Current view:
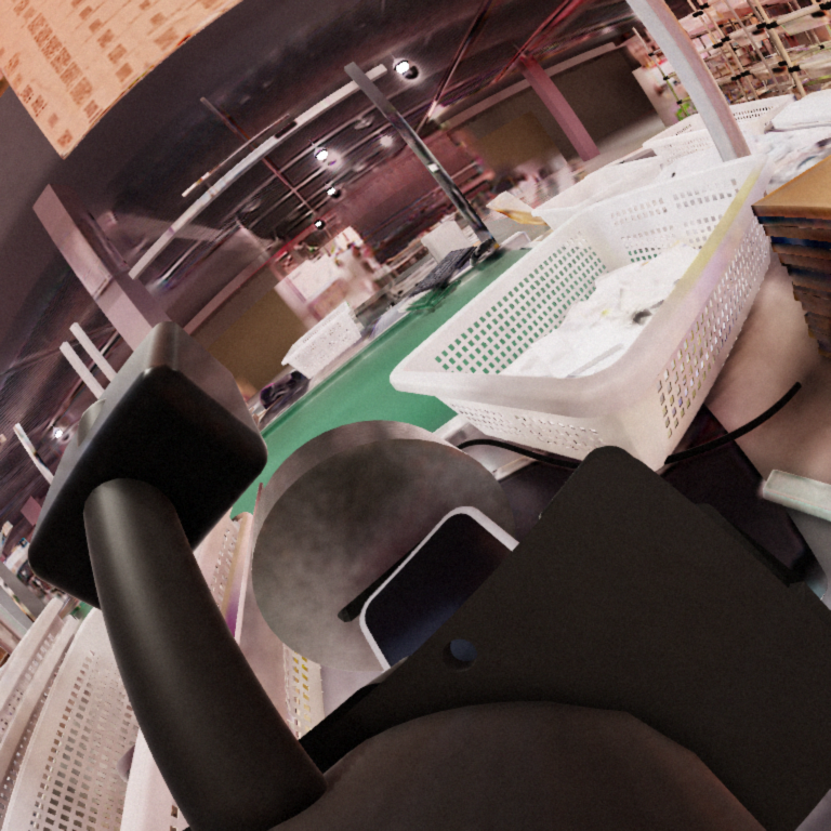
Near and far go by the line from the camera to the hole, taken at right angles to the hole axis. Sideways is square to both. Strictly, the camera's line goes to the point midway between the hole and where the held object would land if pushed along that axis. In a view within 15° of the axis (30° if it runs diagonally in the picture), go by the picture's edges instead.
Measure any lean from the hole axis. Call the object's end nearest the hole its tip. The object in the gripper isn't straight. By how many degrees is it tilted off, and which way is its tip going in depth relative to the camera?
9.3°, tip toward the camera
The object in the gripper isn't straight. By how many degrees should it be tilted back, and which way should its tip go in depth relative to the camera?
9.3°, tip away from the camera
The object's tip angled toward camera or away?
toward
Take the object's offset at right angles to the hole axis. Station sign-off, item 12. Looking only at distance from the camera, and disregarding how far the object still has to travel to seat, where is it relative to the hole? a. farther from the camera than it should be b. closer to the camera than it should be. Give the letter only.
b
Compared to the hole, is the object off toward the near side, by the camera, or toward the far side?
Toward the near side, 16 mm.
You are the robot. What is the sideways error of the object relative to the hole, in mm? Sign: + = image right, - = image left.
+10 mm
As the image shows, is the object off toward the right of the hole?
Yes
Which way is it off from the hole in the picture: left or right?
Right
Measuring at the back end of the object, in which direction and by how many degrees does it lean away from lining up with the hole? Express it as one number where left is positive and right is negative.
-4.2°
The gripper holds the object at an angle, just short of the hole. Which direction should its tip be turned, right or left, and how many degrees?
Right, 4.2 degrees
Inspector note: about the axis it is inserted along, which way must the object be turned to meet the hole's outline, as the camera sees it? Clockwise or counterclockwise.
clockwise
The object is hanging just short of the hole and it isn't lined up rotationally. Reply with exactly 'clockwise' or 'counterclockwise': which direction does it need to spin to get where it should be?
clockwise
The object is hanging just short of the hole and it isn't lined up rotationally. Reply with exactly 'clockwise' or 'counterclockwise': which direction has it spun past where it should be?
counterclockwise
